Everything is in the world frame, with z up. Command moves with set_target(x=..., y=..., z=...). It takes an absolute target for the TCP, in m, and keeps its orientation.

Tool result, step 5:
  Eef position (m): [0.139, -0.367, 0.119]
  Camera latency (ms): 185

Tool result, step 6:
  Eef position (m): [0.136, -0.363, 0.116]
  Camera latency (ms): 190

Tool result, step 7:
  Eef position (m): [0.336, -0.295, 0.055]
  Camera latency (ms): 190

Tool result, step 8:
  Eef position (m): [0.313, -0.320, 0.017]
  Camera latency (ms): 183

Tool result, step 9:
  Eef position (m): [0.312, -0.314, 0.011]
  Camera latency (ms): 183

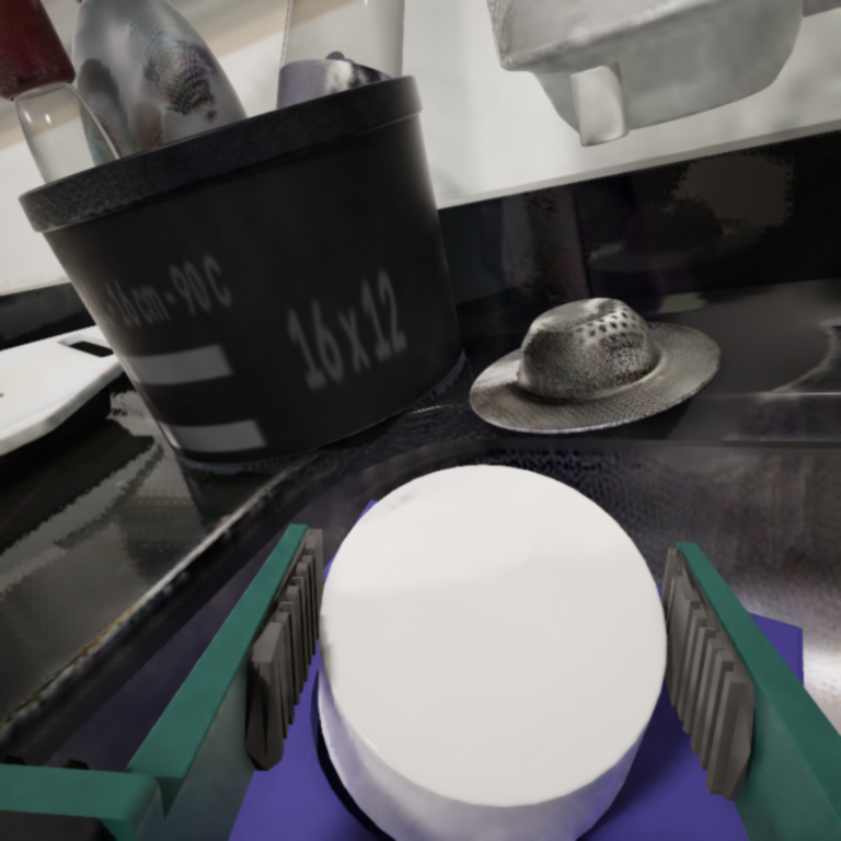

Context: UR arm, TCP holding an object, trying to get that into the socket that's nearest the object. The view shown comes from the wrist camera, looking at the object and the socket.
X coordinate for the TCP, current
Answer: 0.312
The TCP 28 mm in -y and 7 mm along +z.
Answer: set_target(x=0.312, y=-0.342, z=0.018)
